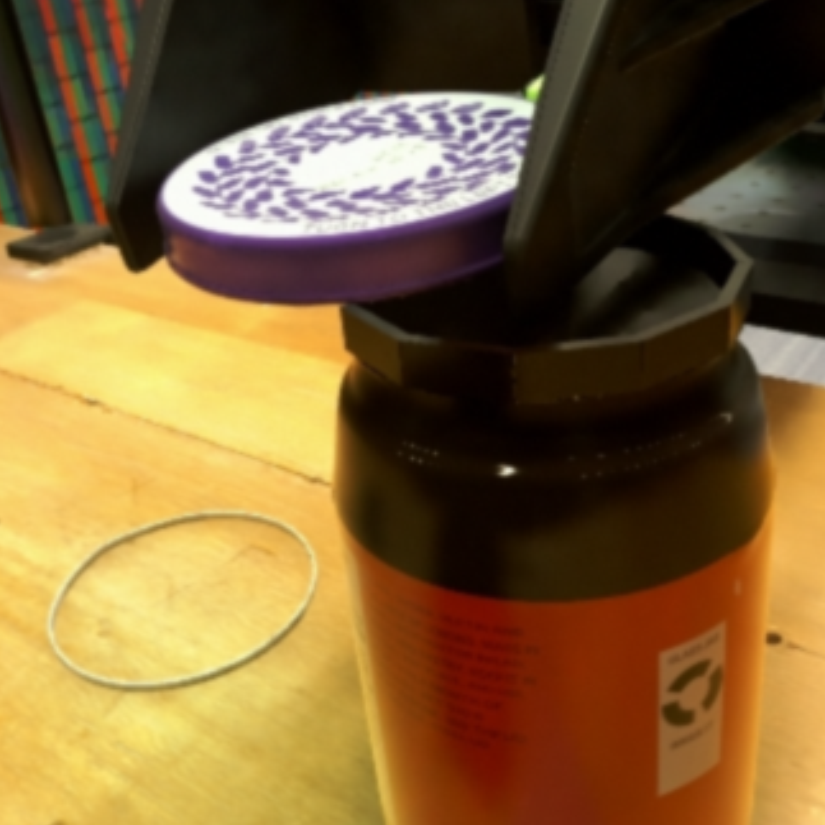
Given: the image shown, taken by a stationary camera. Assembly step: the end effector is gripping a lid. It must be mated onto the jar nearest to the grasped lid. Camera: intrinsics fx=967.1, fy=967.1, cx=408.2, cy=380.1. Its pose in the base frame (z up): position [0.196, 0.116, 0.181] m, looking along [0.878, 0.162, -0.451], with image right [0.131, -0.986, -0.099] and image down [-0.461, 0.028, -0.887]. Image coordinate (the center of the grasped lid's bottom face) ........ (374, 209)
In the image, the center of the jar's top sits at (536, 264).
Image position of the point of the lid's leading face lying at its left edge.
(170, 236)
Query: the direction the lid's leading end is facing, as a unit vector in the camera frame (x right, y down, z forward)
[0.14, 0.85, 0.51]
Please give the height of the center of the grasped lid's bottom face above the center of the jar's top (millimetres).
6 mm
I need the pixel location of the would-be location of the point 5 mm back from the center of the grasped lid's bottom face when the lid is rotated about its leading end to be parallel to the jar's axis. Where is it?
(371, 179)
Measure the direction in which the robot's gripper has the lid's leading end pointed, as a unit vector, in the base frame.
[0.08, -0.03, -1.00]
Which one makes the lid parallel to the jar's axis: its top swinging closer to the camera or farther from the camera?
Farther
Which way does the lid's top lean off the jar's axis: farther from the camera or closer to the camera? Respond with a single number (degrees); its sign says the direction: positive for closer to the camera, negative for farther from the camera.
4
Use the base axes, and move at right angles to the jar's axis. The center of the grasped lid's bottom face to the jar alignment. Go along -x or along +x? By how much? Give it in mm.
-x, 11 mm
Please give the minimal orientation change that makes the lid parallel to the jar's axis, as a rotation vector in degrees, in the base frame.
[2, 4, 0]
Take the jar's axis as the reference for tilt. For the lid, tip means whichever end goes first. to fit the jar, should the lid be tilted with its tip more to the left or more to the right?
left
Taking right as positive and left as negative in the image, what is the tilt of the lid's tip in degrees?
2°
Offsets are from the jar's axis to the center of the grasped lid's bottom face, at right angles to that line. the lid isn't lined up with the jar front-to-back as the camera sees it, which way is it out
back, away from the camera
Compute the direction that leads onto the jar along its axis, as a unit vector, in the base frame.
[0.00, 0.00, -1.00]
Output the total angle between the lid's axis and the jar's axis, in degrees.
5°
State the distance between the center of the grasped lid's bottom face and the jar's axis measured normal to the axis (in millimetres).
28 mm
